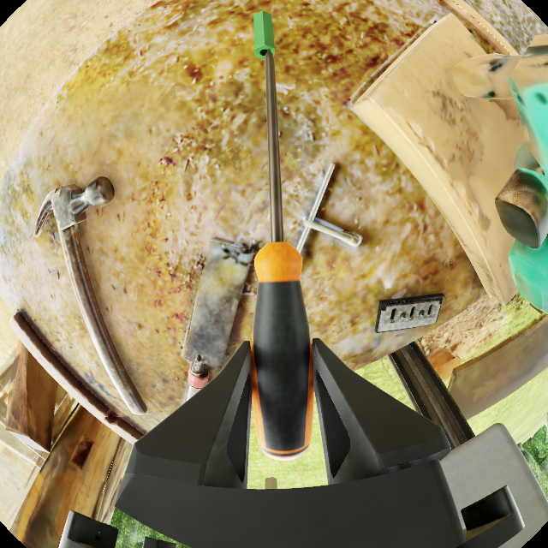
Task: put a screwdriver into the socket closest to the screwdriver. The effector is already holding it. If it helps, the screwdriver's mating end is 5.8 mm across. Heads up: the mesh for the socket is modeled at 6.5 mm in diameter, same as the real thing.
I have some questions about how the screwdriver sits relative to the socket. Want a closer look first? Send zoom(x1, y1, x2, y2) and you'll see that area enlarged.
zoom(210, 0, 310, 100)
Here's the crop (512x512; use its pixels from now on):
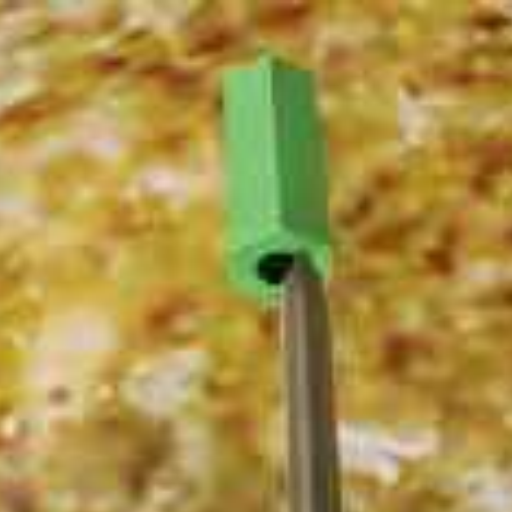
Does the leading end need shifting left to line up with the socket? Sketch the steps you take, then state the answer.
Leading end at [302, 251], socket at [280, 268]
Gap along the axis ≈ 1.3 mm
Pushed straight in, it lands at [302, 245]
Its miss has a component of 23.0 px right
Scale that way ≈ 8.15 px/mm
Offset = 23.0 / 8.15 = 2.8 mm
Answer: Yes
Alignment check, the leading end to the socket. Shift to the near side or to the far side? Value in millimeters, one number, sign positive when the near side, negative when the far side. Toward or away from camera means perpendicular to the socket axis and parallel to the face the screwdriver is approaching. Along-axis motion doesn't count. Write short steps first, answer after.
Leading end at [302, 251], socket at [280, 268]
Gap along the axis ≈ 1.3 mm
Pushed straight in, it lands at [302, 245]
Its miss has a component of 21.6 px to the near side
Scale that way ≈ 5.44 px/mm
Offset = 21.6 / 5.44 = 4.0 mm
Answer: -4.0
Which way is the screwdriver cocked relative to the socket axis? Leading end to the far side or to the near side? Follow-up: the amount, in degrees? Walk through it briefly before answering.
If it were straight, the screwdriver would be seen about 40° from end-on
It's seen about 40° from end-on
Its rear end leans 40 - 40 = 0°
Answer: 0 degrees
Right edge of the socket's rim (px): [306, 267]
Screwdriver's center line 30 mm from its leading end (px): [310, 409]
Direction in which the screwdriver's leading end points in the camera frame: [-0.04, -1.00, -0.01]
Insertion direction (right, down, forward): [-0.05, -1.00, -0.01]
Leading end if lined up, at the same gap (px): [281, 274]
